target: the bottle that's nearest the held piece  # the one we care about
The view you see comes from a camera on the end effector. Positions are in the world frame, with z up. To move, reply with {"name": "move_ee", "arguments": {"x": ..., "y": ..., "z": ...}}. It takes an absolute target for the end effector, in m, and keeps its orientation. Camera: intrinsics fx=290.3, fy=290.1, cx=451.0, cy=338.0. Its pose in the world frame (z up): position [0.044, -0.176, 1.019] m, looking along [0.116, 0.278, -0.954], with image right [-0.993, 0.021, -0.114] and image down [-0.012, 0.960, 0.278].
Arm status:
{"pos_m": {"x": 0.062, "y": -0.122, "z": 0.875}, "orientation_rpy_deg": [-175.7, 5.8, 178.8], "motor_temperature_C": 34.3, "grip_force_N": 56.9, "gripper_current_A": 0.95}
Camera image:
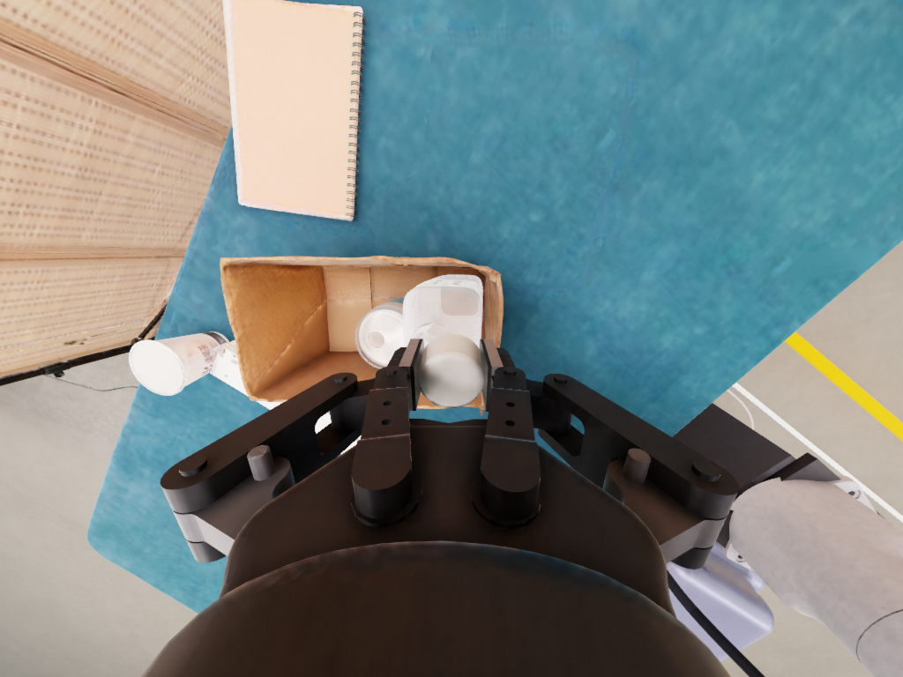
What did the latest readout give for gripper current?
0.95 A
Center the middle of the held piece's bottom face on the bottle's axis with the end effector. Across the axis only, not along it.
{"name": "move_ee", "arguments": {"x": 0.075, "y": -0.125, "z": 0.875}}
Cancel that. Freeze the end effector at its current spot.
{"name": "move_ee", "arguments": {"x": 0.062, "y": -0.122, "z": 0.875}}
